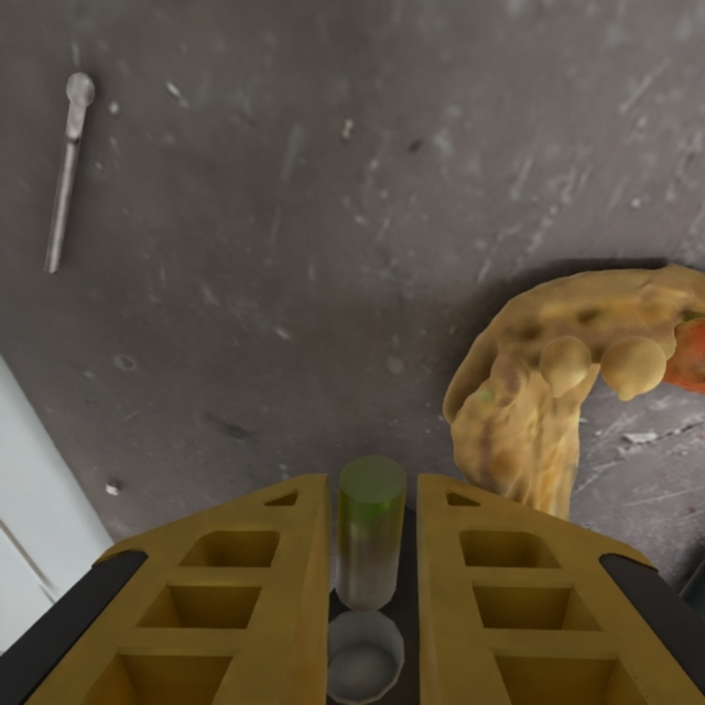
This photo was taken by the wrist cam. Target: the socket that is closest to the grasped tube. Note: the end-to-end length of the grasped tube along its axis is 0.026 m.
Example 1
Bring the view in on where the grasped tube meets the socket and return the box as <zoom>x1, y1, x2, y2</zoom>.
<zoom>130, 335, 500, 705</zoom>
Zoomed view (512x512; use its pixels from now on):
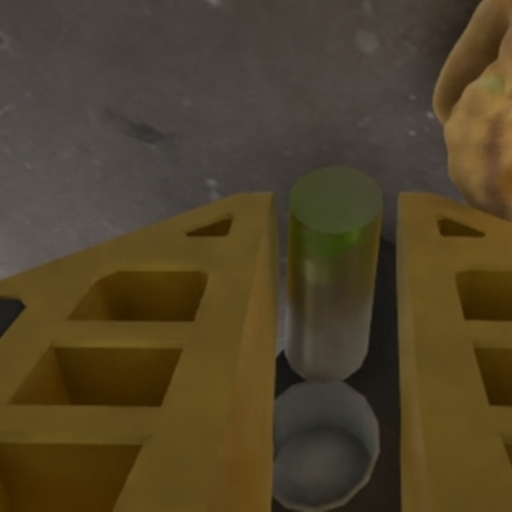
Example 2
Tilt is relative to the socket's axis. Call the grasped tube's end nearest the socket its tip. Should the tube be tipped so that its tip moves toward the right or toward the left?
Its tip should move toward the right.
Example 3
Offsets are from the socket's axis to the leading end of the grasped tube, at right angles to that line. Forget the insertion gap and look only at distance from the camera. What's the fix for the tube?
Move it toward the camera.
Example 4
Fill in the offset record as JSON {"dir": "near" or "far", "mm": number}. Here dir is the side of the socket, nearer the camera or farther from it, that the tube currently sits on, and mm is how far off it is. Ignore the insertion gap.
{"dir": "far", "mm": 7}
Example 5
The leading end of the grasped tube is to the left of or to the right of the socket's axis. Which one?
Right
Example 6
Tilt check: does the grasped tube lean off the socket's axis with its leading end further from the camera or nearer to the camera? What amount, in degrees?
Nearer, 6°
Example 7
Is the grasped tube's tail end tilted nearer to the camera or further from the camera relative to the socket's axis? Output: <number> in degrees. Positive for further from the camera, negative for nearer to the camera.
6
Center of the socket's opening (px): (316, 441)
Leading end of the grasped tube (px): (326, 345)
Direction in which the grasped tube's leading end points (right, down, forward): [-0.03, 0.87, 0.49]
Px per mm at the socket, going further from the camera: 7.5
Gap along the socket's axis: 11 mm
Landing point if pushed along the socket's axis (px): (330, 388)
